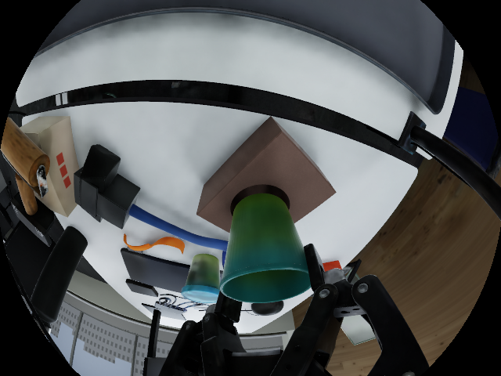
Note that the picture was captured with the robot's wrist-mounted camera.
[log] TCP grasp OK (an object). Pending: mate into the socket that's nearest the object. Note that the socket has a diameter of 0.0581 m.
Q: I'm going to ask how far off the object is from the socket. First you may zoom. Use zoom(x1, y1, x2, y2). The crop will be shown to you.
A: zoom(150, 130, 340, 320)
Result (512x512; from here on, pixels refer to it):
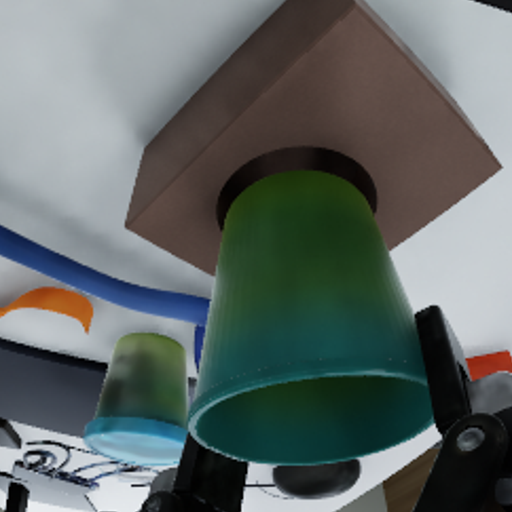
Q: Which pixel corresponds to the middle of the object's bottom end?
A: (298, 224)
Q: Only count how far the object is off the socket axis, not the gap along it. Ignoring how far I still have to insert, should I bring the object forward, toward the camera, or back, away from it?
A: I should bring it forward.
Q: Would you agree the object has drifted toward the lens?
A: No
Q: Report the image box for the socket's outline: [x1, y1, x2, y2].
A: [216, 146, 377, 265]
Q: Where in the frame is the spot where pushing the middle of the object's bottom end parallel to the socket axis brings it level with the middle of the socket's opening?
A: (297, 218)
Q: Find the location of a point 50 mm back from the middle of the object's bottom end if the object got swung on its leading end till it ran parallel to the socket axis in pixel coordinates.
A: (315, 345)
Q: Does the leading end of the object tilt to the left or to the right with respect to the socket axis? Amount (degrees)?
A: Right, 1°
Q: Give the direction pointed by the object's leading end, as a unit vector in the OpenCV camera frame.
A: [-0.04, -0.58, 0.81]
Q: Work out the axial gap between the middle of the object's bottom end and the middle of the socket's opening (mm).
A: 3 mm
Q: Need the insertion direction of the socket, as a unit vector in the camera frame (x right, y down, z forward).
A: [-0.06, -0.59, 0.81]
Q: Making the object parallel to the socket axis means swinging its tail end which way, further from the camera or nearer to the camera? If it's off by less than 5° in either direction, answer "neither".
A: neither
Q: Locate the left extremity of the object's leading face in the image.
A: (227, 233)
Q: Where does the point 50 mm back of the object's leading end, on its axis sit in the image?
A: (311, 344)
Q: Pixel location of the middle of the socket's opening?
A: (298, 212)
